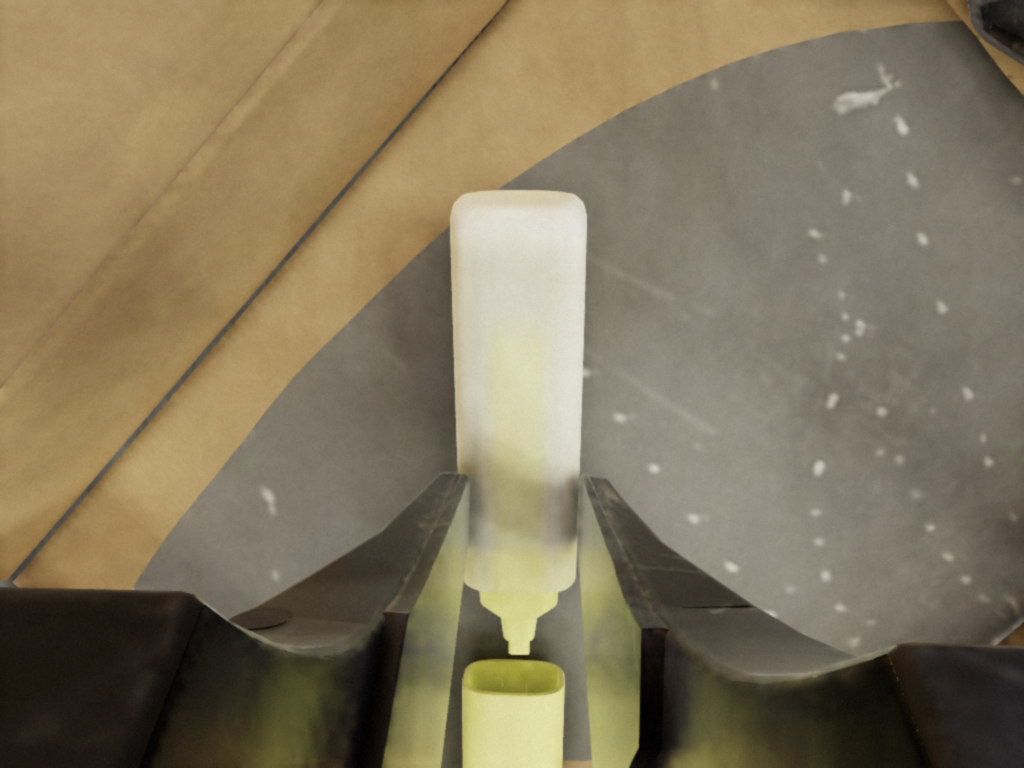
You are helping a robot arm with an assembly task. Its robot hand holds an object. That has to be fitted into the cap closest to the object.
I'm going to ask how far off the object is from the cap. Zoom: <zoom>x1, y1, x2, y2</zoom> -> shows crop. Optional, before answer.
<zoom>330, 470, 620, 760</zoom>
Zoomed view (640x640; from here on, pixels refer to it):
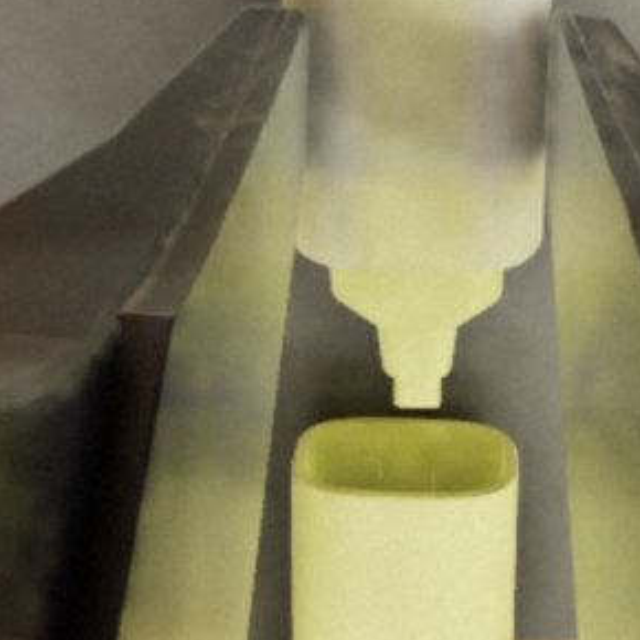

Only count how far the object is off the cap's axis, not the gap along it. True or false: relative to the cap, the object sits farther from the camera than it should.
False

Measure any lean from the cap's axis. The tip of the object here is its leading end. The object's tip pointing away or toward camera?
away

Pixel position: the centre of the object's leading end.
(417, 403)

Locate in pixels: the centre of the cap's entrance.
(405, 456)

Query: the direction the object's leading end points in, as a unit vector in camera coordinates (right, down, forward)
[0.00, 0.91, 0.42]

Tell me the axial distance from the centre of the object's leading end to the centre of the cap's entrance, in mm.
10.1

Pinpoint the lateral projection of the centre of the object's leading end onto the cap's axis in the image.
(406, 366)

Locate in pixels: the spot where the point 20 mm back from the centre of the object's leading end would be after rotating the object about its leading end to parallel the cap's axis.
(419, 214)

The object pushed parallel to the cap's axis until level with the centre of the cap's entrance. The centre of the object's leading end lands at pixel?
(416, 496)

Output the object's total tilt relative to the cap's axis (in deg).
16

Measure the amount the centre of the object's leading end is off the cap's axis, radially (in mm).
7.7
